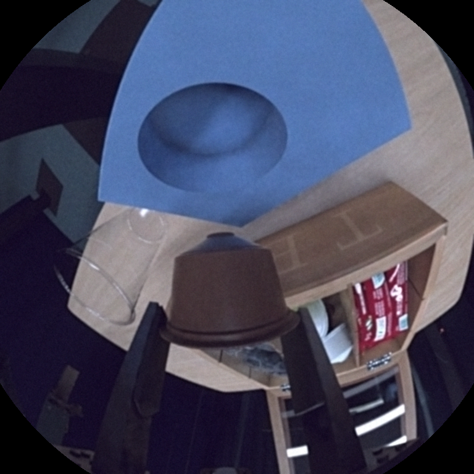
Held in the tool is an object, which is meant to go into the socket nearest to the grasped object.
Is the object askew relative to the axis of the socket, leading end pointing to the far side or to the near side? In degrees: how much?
Near side, 11°
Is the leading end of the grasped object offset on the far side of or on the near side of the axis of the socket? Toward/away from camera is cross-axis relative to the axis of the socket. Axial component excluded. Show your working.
Leading end at [220, 234], socket at [213, 151]
Gap along the axis ≈ 14.5 mm
Pushed straight in, it lands at [217, 203]
Its miss has a component of 51.0 px to the far side
Scale that way ≈ 1.66 px/mm
Offset = 51.0 / 1.66 = 30.7 mm
Answer: Far side
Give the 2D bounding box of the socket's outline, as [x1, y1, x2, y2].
[137, 82, 287, 192]
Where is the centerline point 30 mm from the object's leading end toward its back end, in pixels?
[228, 309]
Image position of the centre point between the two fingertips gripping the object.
[228, 325]
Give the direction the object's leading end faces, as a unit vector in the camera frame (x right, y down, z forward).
[-0.10, -0.98, 0.16]
